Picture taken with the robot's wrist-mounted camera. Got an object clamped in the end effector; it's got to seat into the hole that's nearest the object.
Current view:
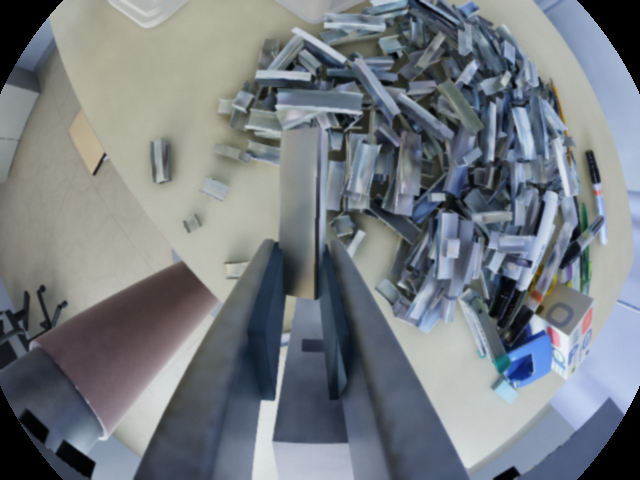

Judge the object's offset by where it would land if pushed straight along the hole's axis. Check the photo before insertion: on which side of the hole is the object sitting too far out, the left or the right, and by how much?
The left, 7.5 mm

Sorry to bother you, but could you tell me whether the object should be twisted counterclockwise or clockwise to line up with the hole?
Counterclockwise

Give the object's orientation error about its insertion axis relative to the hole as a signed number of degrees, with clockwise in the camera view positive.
21°

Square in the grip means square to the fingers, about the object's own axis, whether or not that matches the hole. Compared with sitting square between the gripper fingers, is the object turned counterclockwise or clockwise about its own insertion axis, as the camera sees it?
Clockwise

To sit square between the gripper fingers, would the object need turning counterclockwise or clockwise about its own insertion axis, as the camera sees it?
Counterclockwise

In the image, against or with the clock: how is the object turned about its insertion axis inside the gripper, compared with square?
with the clock
